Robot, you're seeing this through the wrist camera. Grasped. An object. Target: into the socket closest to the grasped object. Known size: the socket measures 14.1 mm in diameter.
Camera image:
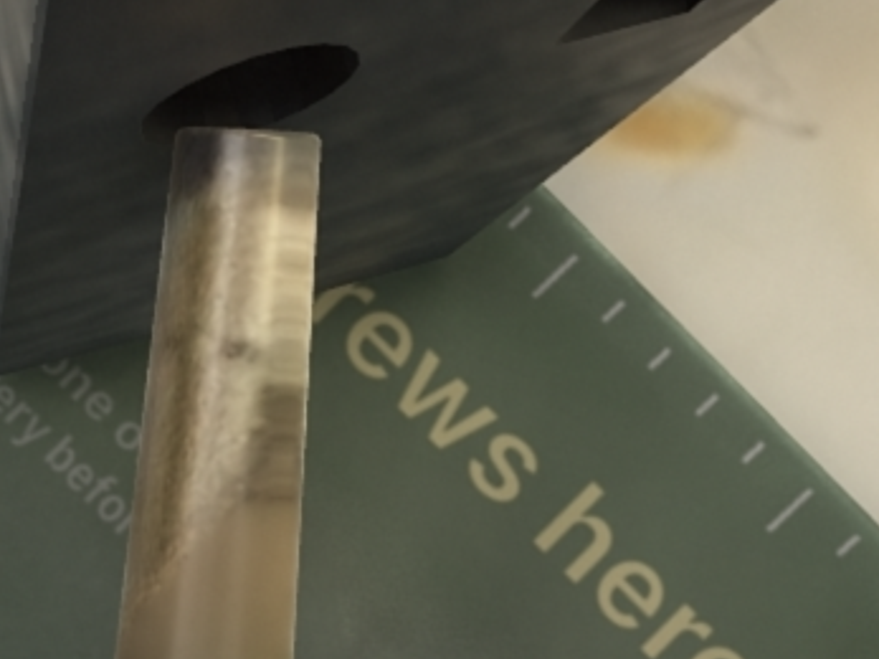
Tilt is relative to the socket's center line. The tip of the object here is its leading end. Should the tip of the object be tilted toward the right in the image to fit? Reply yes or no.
no
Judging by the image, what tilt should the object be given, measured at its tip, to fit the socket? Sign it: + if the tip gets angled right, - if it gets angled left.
-21°
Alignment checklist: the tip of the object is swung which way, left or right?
right
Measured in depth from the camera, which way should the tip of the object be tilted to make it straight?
Away from the camera
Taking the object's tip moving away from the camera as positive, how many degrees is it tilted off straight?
-14°
